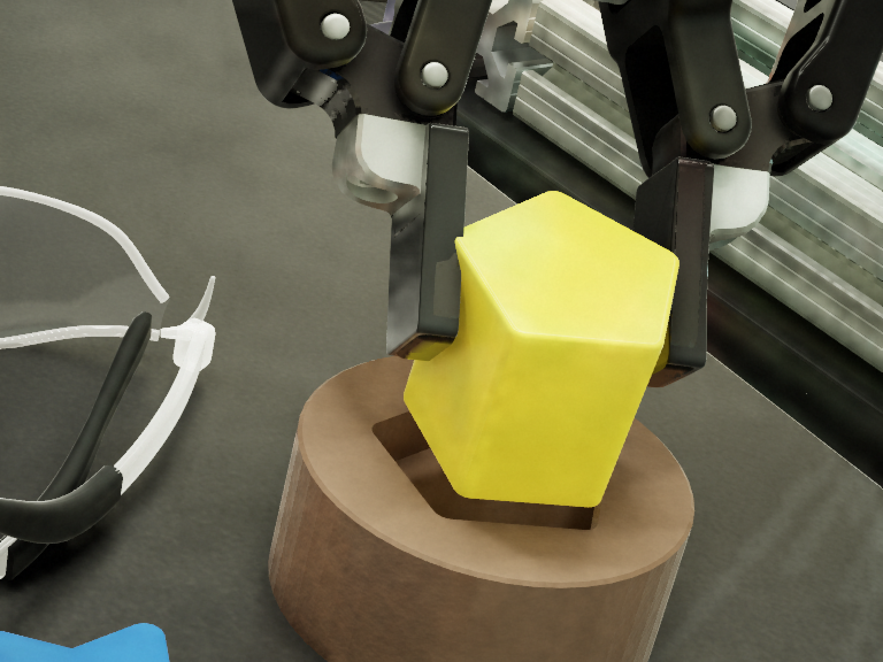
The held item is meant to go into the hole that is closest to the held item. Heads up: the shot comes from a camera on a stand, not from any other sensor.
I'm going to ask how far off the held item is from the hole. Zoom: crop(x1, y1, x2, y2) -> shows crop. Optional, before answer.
crop(280, 190, 740, 650)
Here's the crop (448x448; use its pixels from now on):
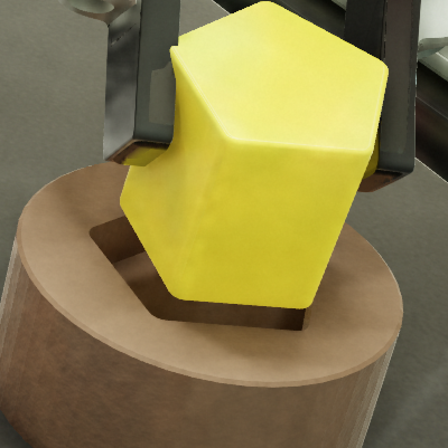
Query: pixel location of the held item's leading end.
(228, 235)
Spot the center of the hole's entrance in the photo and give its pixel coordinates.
(212, 263)
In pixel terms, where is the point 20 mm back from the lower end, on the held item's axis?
(256, 158)
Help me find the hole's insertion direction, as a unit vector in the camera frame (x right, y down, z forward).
[-0.21, 0.85, 0.49]
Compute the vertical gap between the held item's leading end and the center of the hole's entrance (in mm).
8
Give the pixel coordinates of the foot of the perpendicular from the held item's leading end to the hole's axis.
(221, 228)
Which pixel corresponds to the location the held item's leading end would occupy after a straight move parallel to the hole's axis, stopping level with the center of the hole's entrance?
(218, 270)
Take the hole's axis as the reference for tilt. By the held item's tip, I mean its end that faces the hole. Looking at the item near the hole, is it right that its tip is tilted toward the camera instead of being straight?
No
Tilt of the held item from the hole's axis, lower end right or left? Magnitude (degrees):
3° left
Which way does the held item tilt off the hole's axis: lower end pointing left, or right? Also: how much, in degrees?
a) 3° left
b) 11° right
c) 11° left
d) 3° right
a
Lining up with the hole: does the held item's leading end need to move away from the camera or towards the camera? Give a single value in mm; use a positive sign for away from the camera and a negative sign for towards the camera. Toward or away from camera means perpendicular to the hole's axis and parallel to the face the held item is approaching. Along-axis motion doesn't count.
2
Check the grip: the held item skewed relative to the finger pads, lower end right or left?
Right
